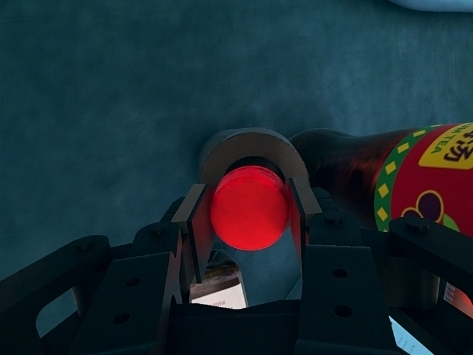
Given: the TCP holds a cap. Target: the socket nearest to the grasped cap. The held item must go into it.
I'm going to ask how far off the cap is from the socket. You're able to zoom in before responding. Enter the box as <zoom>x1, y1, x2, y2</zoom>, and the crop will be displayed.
<zoom>190, 140, 330, 280</zoom>
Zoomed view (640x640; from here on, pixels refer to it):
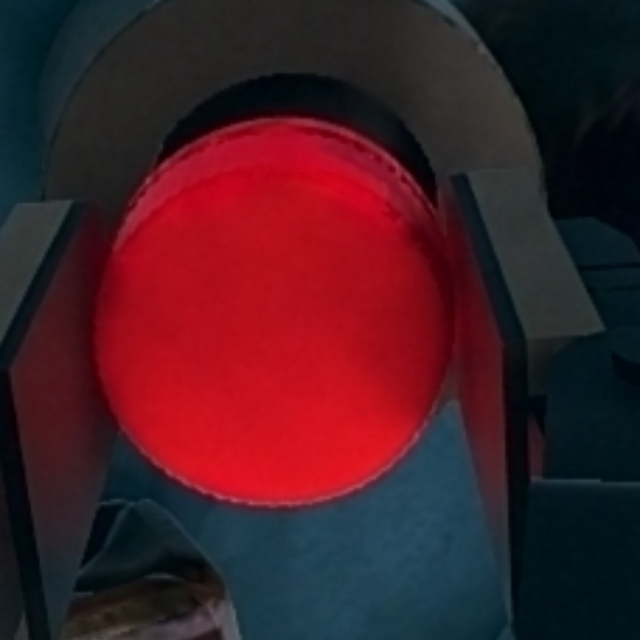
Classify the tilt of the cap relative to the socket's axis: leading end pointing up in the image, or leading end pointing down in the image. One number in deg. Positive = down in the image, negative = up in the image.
-2.1
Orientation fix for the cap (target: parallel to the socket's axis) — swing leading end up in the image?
No
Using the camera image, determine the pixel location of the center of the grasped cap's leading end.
(279, 281)
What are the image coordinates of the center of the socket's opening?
(289, 220)
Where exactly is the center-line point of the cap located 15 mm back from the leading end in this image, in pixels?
(277, 341)
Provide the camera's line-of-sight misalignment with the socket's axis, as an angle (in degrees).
14.9°
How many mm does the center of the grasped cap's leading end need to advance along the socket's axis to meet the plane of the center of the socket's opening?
Can't tell exactly when looking along the axis: probably 19 to 35 mm. A look from the side would help.
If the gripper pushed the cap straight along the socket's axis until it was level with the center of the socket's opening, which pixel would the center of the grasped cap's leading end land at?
(289, 223)
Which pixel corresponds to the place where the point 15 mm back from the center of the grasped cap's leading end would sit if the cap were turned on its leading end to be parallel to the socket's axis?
(271, 335)
